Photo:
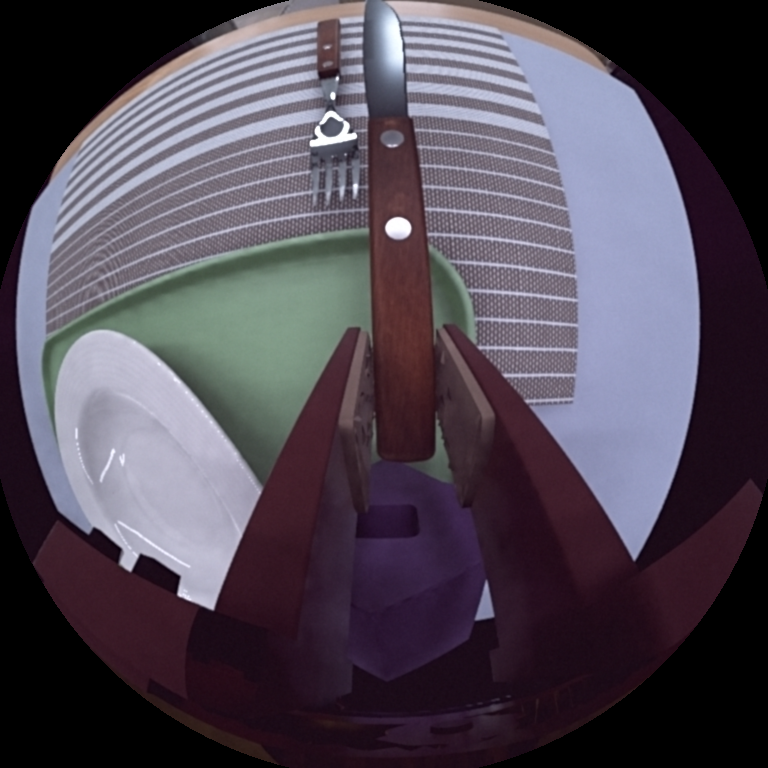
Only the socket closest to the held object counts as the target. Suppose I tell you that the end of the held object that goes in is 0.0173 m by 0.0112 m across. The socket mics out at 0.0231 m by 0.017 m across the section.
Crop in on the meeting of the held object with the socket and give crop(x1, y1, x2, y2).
crop(200, 230, 600, 630)
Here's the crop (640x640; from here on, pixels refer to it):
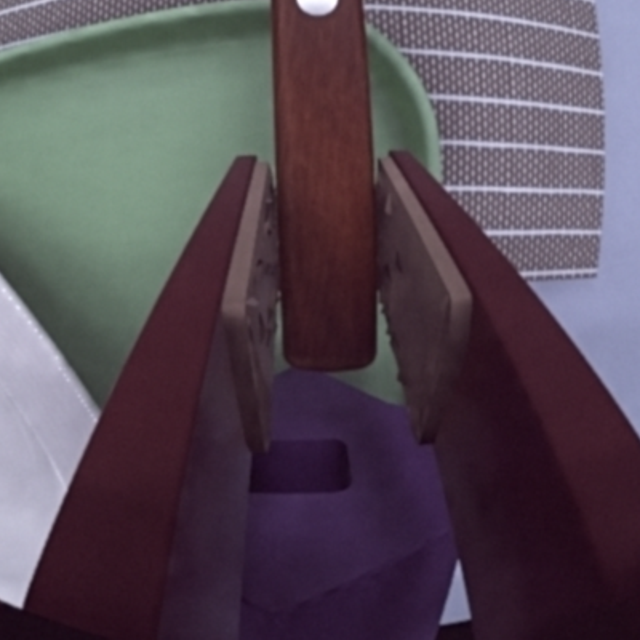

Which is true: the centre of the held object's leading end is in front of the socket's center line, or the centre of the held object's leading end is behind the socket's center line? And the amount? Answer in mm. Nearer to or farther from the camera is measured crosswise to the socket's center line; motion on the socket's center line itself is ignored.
6 mm behind

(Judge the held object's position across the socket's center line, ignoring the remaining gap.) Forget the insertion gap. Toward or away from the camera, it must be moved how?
Toward the camera

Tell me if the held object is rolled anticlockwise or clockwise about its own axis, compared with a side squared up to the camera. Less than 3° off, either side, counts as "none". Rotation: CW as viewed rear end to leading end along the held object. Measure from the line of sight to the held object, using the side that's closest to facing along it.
none

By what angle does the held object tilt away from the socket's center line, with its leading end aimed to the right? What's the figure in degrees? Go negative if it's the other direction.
-1

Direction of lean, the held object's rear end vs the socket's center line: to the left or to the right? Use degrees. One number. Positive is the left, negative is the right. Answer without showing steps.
-1

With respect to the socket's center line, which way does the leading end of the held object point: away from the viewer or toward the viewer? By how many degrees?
5° away

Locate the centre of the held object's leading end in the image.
[329, 362]

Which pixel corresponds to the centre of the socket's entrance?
[291, 464]

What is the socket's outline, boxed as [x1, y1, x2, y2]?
[224, 438, 352, 492]

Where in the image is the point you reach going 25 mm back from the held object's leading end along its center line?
[326, 232]

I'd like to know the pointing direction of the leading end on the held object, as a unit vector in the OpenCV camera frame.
[0.05, 0.96, 0.26]

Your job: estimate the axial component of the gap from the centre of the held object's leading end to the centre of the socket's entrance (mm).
19

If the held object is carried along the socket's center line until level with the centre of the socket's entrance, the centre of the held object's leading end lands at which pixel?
[333, 444]
